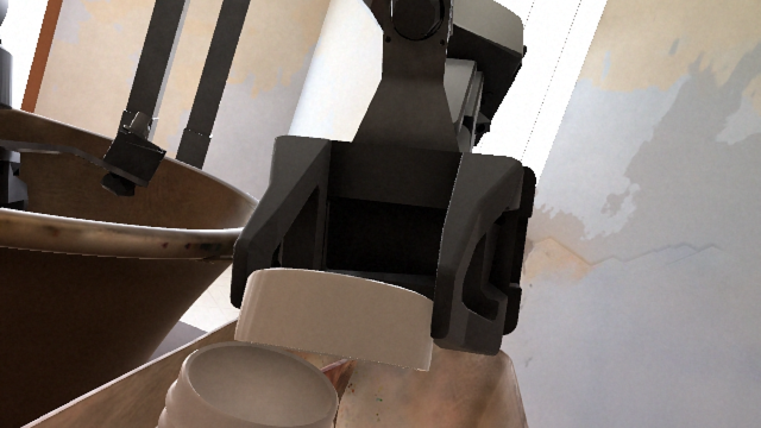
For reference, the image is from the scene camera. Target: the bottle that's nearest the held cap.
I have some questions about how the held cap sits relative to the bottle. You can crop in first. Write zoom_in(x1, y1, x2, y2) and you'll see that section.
zoom_in(80, 28, 480, 428)
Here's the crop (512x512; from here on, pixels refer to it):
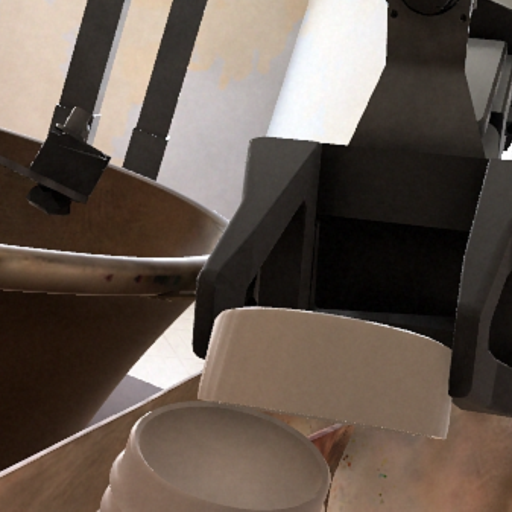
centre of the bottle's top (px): [235, 448]
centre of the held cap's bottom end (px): [322, 419]
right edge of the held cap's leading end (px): [442, 439]
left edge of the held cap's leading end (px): [197, 398]
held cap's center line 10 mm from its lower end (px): [333, 358]
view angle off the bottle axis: 62 degrees
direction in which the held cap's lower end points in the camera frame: [-0.15, 0.94, -0.31]
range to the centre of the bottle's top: 11.3 cm
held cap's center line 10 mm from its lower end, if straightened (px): [342, 363]
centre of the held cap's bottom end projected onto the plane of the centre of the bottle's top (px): [301, 480]

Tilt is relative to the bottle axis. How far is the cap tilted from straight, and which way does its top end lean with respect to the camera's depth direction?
25 degrees, top end away from the camera

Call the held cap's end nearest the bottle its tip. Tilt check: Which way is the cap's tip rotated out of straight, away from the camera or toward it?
The tip is rotated 25° toward the camera.

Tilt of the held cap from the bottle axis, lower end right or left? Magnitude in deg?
right, 8 degrees

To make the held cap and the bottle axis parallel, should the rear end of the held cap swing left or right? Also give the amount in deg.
right, 8 degrees

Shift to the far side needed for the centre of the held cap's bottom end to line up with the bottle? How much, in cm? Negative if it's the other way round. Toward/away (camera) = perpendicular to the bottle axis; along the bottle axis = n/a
0.36
